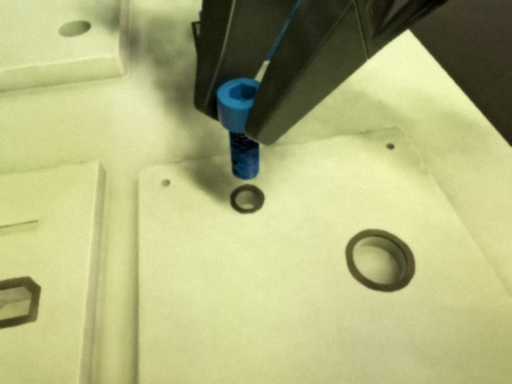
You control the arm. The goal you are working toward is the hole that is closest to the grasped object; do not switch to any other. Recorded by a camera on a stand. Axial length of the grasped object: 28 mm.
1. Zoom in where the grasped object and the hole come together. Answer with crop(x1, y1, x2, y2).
crop(160, 90, 330, 260)
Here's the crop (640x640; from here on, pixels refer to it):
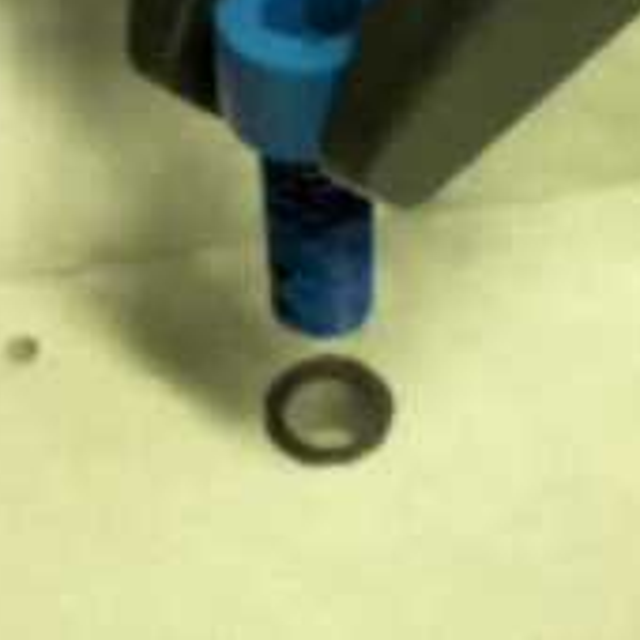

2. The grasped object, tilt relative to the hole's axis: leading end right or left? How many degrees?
1° left

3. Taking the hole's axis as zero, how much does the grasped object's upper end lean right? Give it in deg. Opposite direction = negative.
1

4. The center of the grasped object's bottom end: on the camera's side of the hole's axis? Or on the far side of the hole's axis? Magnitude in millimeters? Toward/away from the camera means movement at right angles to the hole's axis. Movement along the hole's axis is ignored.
3.8 mm to the camera's side

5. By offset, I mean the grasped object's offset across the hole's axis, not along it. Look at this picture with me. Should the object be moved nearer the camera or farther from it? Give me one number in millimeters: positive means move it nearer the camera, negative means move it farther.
-3.8 mm

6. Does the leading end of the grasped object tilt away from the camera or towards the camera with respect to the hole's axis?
Towards

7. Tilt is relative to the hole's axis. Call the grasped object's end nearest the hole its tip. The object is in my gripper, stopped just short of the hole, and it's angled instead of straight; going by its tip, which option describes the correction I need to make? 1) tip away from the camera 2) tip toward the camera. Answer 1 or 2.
1

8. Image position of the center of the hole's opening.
[328, 409]

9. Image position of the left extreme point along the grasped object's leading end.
[271, 306]

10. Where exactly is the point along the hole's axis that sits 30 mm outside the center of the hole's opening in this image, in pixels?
[315, 189]

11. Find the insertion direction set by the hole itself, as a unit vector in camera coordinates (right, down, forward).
[0.01, 0.59, 0.81]

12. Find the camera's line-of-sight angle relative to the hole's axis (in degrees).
35

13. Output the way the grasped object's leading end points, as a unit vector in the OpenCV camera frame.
[0.00, 0.64, 0.77]

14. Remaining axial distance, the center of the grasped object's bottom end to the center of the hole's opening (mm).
20.6 mm

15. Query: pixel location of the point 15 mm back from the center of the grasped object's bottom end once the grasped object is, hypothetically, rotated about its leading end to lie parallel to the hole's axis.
[314, 172]

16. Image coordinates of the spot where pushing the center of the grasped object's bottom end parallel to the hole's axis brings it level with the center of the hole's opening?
[330, 442]

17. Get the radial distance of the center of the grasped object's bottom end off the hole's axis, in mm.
3.8
